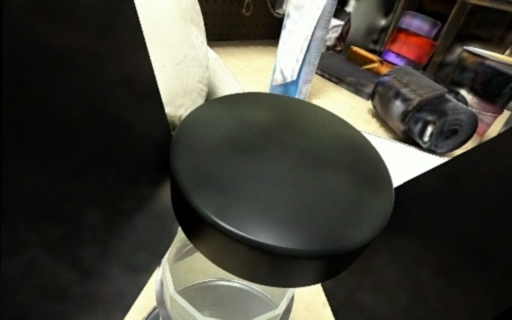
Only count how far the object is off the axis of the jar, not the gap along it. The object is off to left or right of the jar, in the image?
Right
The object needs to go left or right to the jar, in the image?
Left
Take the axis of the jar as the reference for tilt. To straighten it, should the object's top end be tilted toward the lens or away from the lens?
Away from the lens, 8 degrees.
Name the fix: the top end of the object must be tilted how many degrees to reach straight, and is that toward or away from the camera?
8 degrees away from the camera
